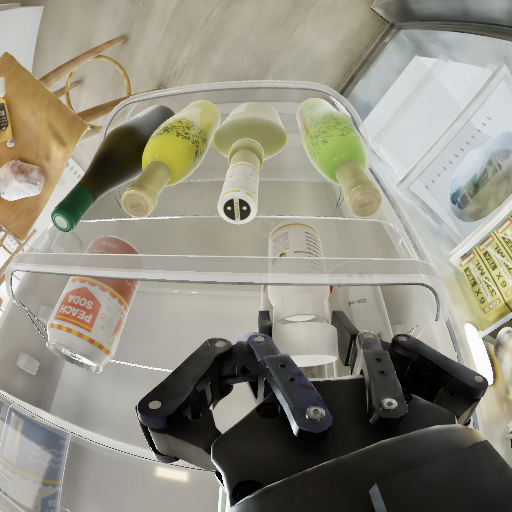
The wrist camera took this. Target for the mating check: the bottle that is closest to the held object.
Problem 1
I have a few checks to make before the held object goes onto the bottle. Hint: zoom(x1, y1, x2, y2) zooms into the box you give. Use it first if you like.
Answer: zoom(260, 280, 360, 380)
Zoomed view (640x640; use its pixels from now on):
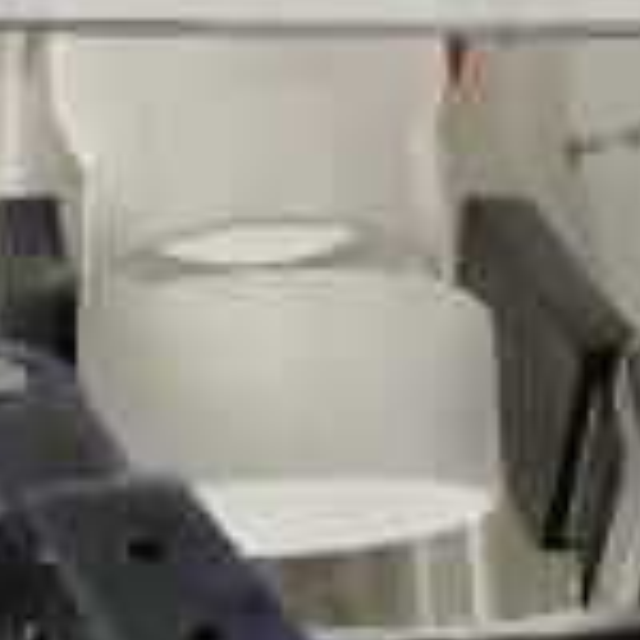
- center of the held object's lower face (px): (268, 339)
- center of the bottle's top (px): (265, 310)
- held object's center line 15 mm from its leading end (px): (273, 486)
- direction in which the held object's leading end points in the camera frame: [0.03, -0.83, 0.55]
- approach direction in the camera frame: [0.05, -0.73, 0.68]
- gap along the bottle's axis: 5.5 mm
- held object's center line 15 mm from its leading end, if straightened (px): (274, 479)
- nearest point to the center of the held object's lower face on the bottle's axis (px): (268, 358)
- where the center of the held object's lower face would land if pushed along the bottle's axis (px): (265, 290)
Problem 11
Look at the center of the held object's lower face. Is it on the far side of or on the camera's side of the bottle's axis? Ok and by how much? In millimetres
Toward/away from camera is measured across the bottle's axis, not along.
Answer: camera's side, 4.4 mm
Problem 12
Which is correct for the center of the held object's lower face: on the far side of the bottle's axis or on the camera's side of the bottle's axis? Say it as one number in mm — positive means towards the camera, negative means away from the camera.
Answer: 4.4
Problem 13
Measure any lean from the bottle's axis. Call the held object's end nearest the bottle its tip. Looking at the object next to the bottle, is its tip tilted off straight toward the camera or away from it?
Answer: Its tip is tilted off toward the camera.
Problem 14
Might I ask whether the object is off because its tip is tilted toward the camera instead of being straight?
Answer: Yes
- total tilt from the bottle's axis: 9.5°
